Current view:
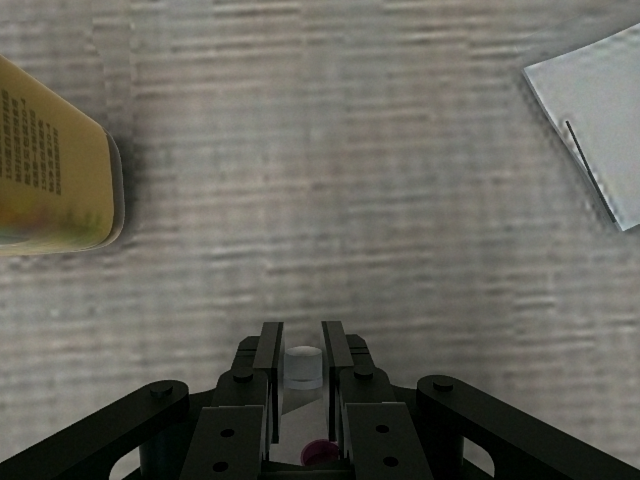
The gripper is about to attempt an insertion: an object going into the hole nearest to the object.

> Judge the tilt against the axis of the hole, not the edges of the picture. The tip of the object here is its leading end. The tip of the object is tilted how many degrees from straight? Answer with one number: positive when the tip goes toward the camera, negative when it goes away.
+23°
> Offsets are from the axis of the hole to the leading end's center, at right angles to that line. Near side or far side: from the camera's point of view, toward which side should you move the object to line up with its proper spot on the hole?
Far side
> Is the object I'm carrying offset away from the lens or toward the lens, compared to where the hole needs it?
It's offset toward the lens.
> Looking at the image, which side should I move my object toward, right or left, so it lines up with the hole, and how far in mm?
Right, 6.6 mm
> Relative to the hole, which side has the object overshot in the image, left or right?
Left
